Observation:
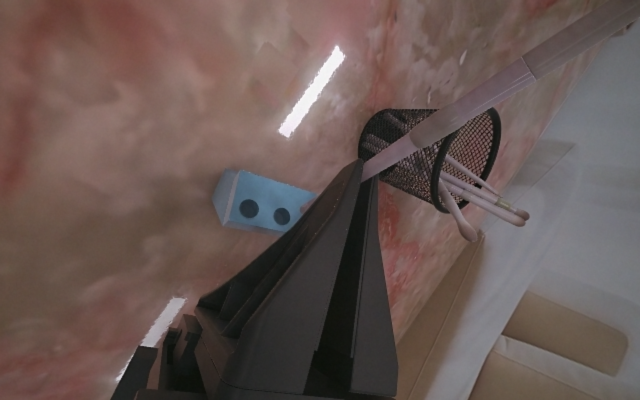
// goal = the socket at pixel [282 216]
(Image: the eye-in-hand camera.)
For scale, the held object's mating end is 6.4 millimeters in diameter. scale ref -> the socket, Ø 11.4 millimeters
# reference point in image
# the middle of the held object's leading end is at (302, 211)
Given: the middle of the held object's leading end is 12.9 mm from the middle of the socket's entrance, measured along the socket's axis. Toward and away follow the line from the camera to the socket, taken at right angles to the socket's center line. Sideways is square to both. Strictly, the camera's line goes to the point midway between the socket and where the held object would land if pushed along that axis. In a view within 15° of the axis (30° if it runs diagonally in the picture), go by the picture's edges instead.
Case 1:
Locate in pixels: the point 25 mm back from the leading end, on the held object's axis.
(326, 196)
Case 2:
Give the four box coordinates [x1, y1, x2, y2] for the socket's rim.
[273, 207, 290, 225]
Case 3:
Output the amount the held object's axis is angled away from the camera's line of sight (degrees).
36.1 deg
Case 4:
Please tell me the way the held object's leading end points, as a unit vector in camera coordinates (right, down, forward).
[-0.56, 0.35, 0.75]
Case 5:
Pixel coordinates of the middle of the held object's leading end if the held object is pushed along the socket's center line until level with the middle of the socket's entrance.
(293, 215)
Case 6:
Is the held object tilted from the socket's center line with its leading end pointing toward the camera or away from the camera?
toward
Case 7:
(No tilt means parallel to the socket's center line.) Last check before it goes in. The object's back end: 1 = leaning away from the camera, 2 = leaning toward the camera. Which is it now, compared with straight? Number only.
1
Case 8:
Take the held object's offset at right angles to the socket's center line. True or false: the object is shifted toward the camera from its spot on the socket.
False
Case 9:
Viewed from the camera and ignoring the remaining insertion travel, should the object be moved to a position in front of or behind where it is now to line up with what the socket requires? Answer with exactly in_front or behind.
in_front
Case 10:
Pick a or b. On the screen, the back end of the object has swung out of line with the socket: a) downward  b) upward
b
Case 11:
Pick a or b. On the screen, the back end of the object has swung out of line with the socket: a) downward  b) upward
b
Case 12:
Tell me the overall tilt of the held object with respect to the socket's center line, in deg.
6.5 deg
